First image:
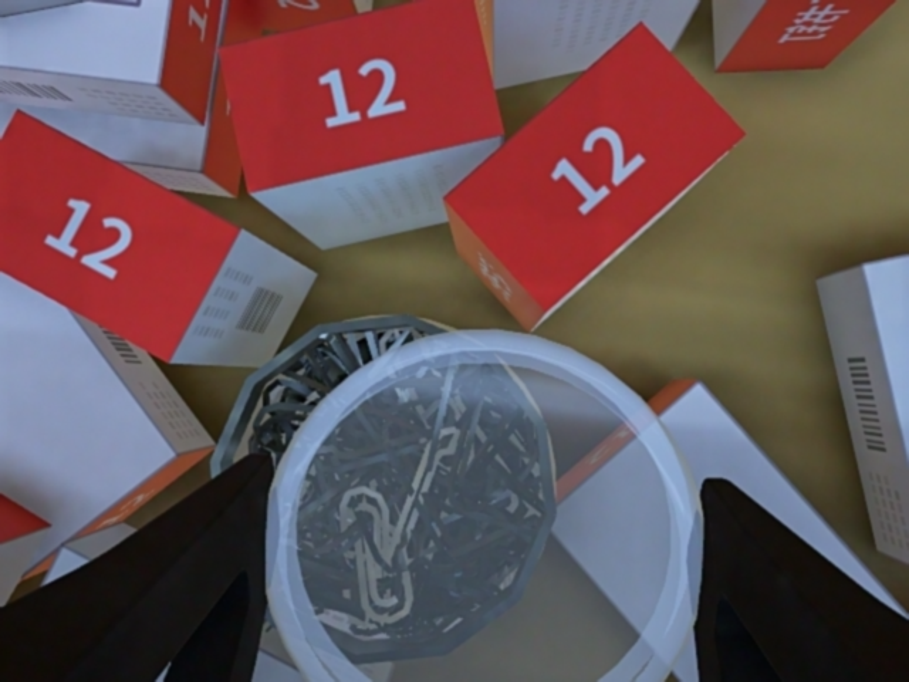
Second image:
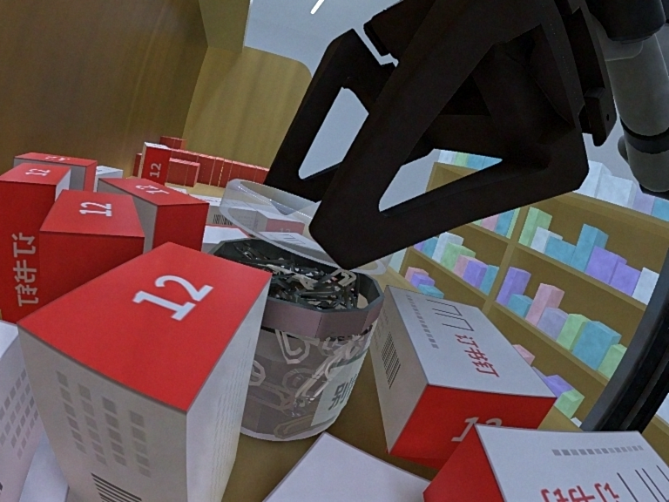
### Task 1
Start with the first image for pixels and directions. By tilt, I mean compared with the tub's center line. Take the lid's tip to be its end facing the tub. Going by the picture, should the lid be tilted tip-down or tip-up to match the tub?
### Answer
tip-down
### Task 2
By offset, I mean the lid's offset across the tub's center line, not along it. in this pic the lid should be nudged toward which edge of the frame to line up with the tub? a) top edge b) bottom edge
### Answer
a
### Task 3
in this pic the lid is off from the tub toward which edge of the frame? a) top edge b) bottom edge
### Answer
b
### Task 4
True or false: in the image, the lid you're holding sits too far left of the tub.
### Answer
False
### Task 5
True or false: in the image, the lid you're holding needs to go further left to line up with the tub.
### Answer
True
